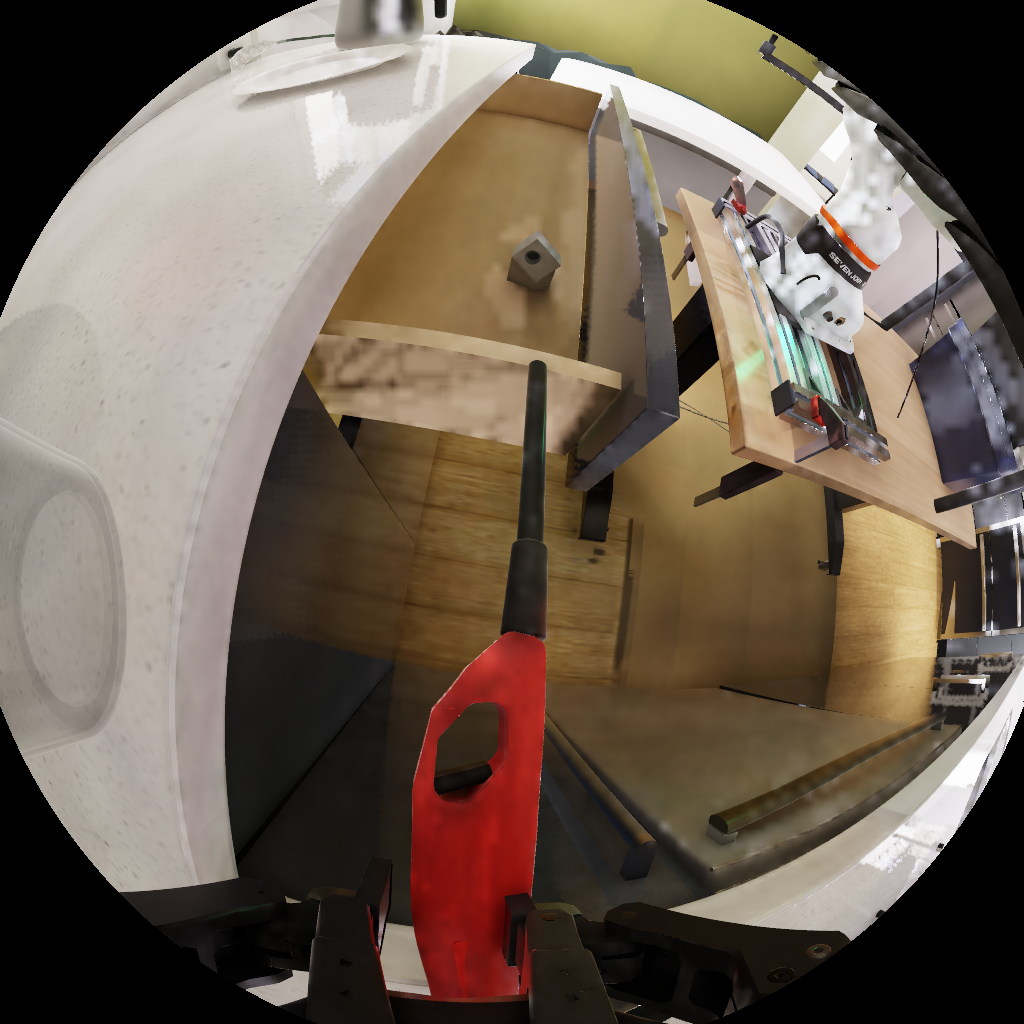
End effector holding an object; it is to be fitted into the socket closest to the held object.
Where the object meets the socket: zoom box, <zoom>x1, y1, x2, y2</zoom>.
<zoom>420, 190, 650, 420</zoom>
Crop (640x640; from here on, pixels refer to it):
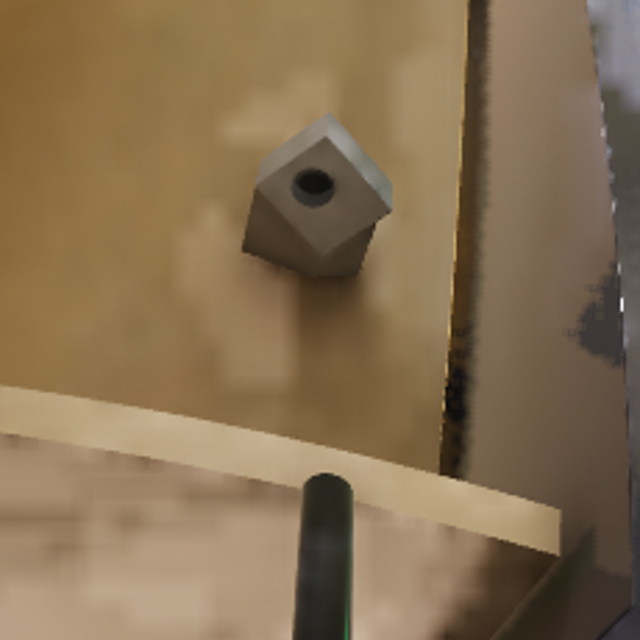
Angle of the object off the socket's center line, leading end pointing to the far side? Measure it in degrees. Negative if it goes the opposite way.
-0.7
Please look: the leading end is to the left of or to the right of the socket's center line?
Right
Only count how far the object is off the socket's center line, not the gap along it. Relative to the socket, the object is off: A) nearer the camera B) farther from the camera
B
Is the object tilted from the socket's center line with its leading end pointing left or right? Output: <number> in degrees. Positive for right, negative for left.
-0.4
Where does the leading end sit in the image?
(327, 492)
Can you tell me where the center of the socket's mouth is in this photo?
(312, 188)
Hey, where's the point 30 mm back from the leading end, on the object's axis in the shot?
(322, 598)
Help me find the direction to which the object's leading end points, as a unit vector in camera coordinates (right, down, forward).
[0.08, -0.86, 0.51]
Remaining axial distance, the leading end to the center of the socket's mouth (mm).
Unclear from this far: roughly 157 to 193 mm. A closer look would help.
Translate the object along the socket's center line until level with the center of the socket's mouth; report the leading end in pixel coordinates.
(344, 196)
